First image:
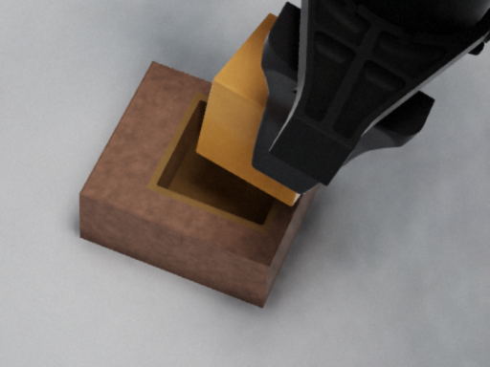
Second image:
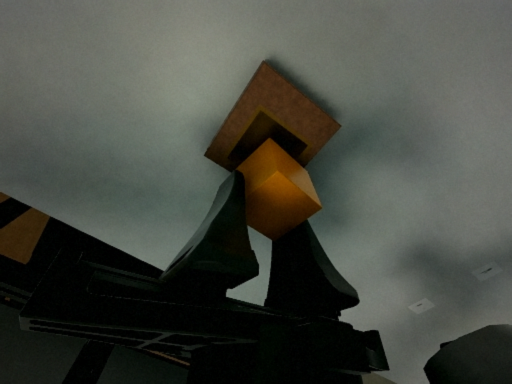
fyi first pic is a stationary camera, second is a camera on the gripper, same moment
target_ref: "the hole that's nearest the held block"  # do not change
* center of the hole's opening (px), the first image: x=230, y=161
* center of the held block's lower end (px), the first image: x=269, y=145
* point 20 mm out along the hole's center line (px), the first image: x=234, y=129
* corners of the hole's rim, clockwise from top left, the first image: x=200, y=99, x=304, y=138, x=262, y=225, x=155, y=184
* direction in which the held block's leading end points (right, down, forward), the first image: [-0.18, 0.61, 0.77]
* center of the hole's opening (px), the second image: x=266, y=151
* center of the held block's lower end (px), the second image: x=268, y=173
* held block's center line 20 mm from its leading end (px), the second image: x=271, y=190
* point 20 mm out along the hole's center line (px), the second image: x=268, y=163
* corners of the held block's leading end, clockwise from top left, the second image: x=229, y=174, x=269, y=136, x=307, y=171, x=267, y=202
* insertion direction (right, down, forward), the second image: [0.00, -0.52, 0.86]
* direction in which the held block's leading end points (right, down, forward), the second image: [-0.06, -0.62, 0.78]
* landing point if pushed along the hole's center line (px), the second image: x=268, y=170
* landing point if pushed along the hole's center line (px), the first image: x=268, y=151
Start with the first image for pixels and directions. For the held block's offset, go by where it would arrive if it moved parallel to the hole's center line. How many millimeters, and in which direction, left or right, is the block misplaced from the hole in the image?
13.2 mm, right
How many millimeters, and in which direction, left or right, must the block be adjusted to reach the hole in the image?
13.2 mm, left
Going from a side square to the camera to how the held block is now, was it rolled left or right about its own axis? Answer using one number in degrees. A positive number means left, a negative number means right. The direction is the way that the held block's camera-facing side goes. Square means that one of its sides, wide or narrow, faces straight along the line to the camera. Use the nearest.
17
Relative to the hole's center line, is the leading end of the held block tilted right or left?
left
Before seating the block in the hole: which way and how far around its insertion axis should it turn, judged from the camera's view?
counterclockwise 9°
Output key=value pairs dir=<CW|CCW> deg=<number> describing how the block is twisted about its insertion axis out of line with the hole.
dir=CW deg=9
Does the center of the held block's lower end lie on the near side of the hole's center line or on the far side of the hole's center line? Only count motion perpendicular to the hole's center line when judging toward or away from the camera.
far side
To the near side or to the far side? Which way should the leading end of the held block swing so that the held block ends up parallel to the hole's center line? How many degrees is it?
6° to the far side
